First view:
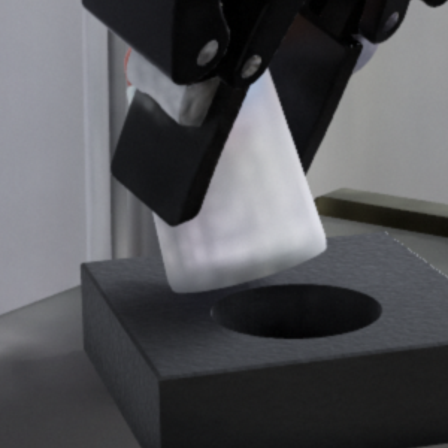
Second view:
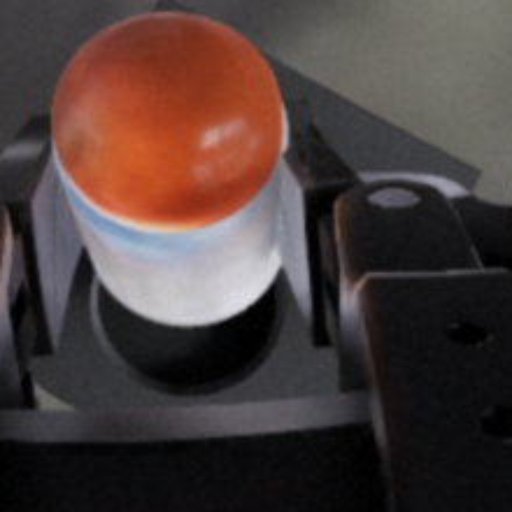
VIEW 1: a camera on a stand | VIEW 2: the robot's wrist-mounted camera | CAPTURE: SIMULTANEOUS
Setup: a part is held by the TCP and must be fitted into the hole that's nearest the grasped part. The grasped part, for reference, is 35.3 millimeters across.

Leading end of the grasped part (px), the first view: (249, 269)
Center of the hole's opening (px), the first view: (296, 310)
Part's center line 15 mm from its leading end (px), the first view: (231, 203)
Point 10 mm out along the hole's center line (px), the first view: (295, 264)
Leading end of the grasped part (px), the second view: (187, 235)
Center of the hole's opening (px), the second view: (187, 304)
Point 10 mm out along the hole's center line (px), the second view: (188, 307)
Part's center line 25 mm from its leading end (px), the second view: (178, 184)
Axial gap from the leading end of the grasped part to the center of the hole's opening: 6.4 mm
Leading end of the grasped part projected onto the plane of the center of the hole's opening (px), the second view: (186, 236)
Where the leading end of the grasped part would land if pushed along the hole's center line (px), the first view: (250, 298)
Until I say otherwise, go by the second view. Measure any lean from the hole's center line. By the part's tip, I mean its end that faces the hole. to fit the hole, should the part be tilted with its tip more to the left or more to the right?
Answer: left
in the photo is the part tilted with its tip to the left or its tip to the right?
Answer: right
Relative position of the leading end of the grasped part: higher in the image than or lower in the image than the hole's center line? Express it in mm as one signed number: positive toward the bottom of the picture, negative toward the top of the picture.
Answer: -13.2
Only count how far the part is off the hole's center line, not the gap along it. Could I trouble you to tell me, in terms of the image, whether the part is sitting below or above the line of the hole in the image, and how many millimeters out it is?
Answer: Above, 13.2 mm
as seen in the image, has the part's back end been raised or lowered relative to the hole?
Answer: it's been raised.
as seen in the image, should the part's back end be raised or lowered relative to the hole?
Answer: it should be lowered.
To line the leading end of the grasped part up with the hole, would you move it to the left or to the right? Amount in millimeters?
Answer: 0.3 mm right
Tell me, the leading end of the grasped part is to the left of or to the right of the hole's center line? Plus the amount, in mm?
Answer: 0.3 mm left
